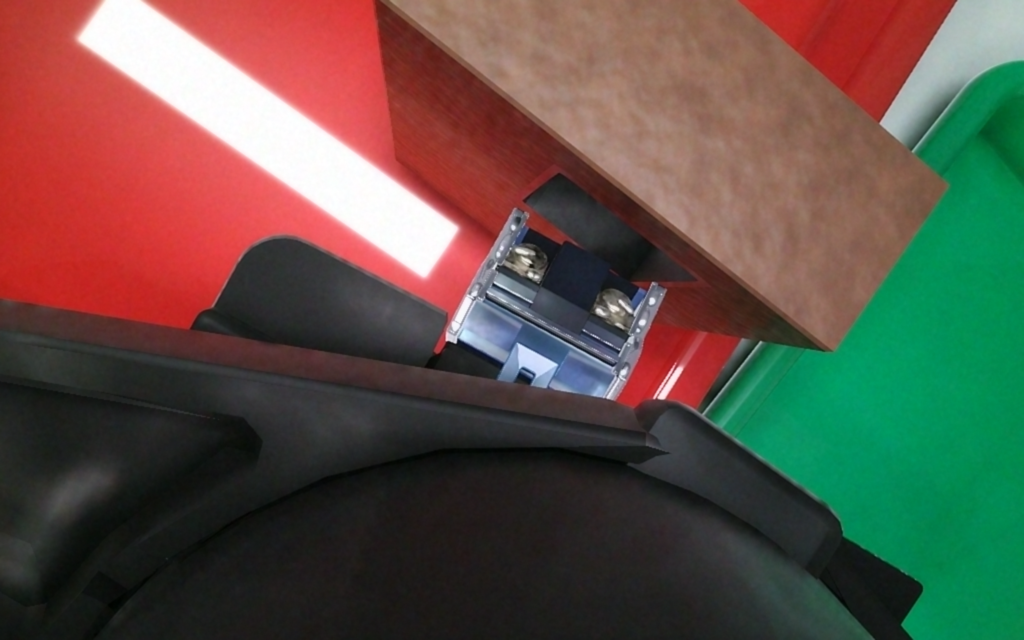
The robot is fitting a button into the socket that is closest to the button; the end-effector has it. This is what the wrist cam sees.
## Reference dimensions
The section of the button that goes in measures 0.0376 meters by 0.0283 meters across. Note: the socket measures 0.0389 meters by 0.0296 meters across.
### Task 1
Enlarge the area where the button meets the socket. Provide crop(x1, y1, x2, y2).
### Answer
crop(470, 70, 880, 480)
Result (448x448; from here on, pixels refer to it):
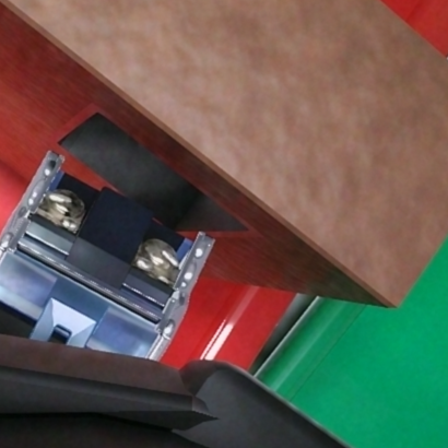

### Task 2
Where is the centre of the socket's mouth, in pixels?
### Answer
(141, 181)

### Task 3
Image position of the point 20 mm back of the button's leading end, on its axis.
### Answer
(59, 322)

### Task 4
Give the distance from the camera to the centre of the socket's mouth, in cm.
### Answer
13.2 cm

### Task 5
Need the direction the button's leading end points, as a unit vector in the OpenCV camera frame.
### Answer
[0.46, -0.86, 0.20]

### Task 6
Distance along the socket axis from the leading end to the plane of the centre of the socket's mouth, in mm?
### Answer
9 mm

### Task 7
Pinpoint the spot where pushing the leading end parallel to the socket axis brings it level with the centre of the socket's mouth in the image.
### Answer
(143, 176)

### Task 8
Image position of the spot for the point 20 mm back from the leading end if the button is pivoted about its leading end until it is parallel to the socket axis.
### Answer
(44, 314)

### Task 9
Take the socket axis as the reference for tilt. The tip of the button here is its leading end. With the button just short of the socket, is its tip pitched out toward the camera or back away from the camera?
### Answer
Back away from the camera

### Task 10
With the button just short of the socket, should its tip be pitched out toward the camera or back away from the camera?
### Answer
Out toward the camera

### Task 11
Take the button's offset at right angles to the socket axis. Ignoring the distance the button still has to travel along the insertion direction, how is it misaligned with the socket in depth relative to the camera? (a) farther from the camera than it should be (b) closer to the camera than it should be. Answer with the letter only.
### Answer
b

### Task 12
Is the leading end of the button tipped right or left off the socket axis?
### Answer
left

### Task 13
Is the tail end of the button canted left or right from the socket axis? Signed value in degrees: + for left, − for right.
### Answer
-8

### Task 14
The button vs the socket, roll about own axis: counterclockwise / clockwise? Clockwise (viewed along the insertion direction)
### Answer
counterclockwise
